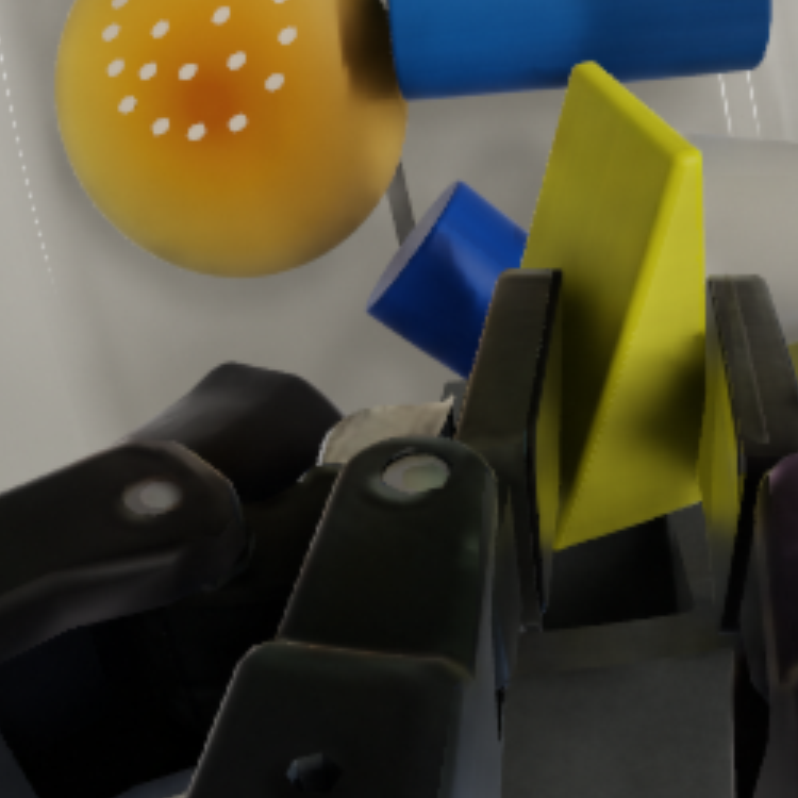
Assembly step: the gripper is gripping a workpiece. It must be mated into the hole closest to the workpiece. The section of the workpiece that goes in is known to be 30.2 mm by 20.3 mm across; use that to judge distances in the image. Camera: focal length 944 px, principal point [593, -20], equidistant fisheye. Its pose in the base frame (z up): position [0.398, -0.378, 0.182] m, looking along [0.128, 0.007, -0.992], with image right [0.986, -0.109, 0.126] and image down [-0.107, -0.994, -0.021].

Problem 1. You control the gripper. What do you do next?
Tilt the workpiece's back end 15.6° away from the viewer, pivoting on its leading end. Turn it 15.5° clockwise, as seen from its back end. Shift the workpiece 1 mm to the left. Then guide it straight in.

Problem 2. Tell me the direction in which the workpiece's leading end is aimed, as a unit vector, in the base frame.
[0.02, -0.96, -0.27]

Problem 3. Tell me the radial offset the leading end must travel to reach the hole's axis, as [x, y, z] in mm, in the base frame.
[-0.7, 0.0, 0.2]

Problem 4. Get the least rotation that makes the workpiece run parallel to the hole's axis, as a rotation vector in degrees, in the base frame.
[-16, 0, 0]

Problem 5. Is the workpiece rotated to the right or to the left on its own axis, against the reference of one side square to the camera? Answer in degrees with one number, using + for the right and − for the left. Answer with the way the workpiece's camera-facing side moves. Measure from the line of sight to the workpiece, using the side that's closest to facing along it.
15.0

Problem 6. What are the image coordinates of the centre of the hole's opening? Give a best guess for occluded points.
[598, 555]

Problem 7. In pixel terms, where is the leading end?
[587, 451]

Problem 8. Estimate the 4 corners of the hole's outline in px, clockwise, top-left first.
[519, 506], [663, 488], [696, 611], [515, 633]

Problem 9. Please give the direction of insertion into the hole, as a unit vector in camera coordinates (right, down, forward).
[0.12, 0.99, -0.01]

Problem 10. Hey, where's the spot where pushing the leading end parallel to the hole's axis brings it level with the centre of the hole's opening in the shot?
[602, 553]

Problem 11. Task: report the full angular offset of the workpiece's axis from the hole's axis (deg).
15.6°
